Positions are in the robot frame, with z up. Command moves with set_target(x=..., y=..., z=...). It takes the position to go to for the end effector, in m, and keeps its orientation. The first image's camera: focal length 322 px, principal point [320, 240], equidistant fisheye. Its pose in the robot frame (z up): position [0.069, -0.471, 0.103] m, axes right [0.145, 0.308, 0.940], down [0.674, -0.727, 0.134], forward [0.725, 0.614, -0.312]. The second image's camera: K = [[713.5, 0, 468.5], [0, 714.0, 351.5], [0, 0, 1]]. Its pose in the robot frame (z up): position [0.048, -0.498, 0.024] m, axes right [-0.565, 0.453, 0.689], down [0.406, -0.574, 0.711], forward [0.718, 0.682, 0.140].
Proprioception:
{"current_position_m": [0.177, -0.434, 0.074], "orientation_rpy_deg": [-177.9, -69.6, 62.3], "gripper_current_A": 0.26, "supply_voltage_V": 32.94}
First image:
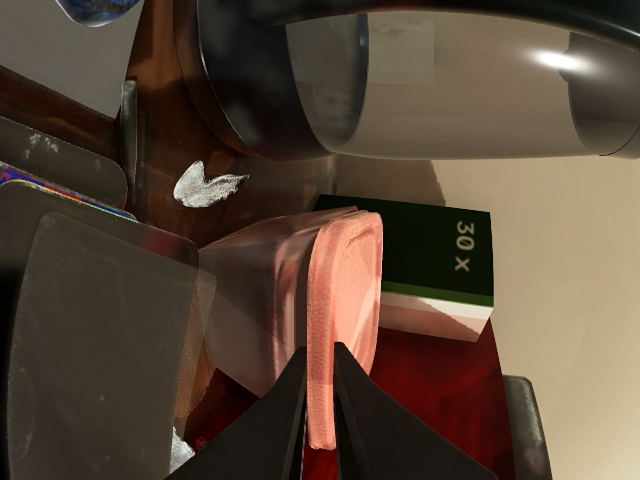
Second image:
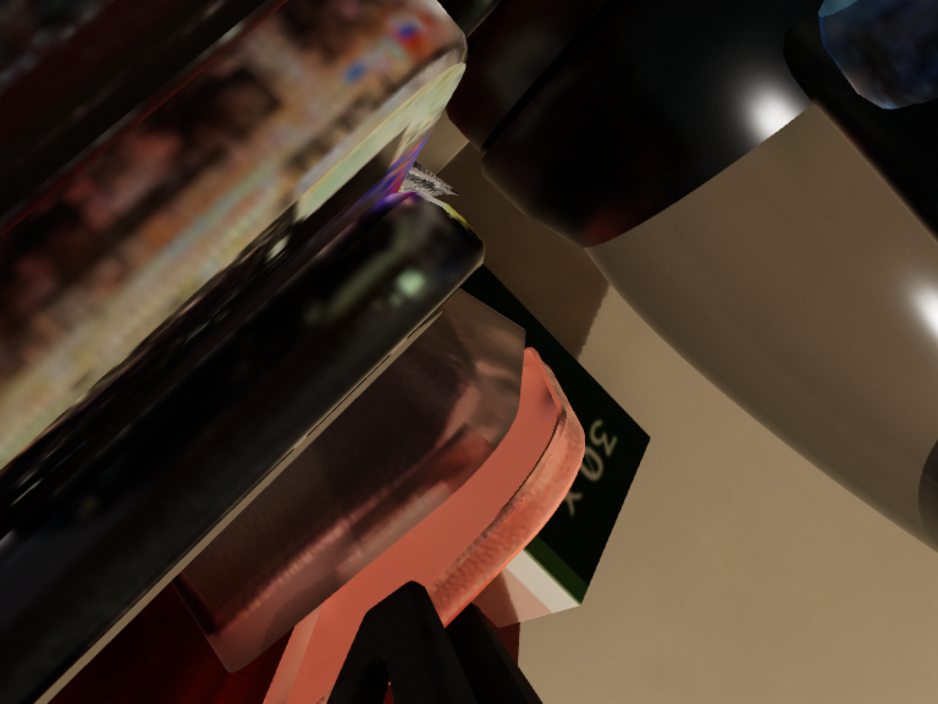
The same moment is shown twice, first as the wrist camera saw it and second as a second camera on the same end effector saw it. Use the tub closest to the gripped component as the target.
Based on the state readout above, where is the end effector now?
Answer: [0.177, -0.434, 0.074]
